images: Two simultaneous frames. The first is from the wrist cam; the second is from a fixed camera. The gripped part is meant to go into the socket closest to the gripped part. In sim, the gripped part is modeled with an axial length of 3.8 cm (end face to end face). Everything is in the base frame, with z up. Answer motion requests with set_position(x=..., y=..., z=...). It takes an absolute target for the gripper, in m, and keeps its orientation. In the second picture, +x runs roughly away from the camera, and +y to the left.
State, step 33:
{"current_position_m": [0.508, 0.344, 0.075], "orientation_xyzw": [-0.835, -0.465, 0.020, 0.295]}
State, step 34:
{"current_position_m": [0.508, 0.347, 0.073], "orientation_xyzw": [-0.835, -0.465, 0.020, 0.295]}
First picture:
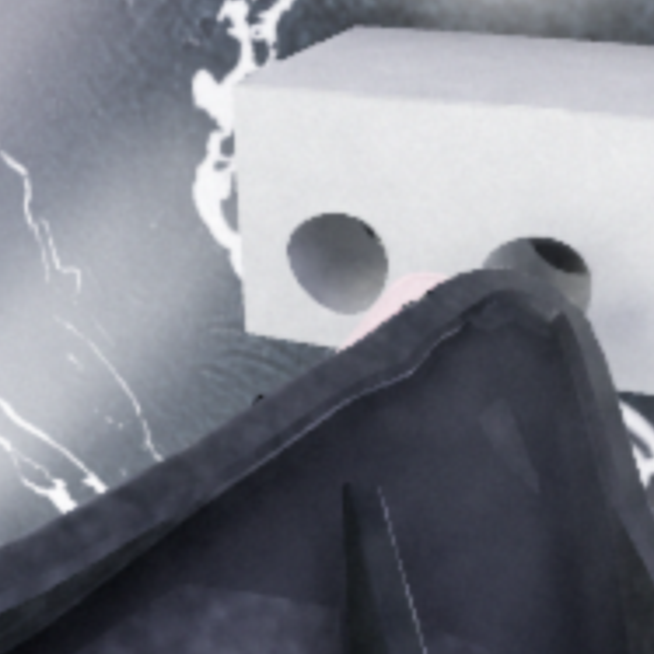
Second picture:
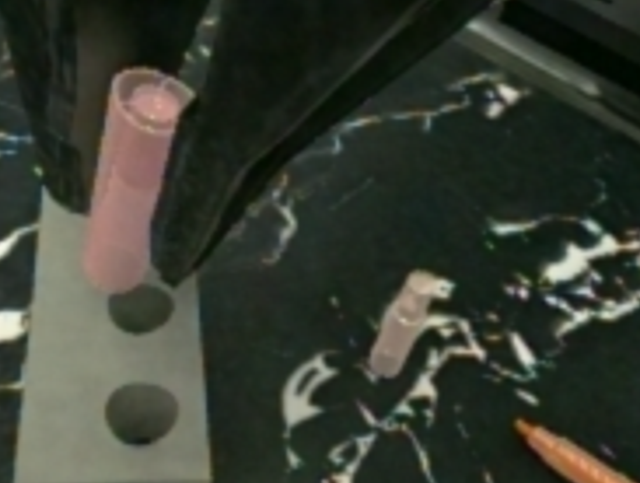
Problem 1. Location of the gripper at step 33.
[0.508, 0.344, 0.075]

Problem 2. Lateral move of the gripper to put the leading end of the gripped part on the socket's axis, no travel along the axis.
set_position(x=0.514, y=0.342, z=0.073)

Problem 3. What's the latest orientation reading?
[-0.835, -0.465, 0.020, 0.295]

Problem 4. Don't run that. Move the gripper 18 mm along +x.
set_position(x=0.526, y=0.347, z=0.073)
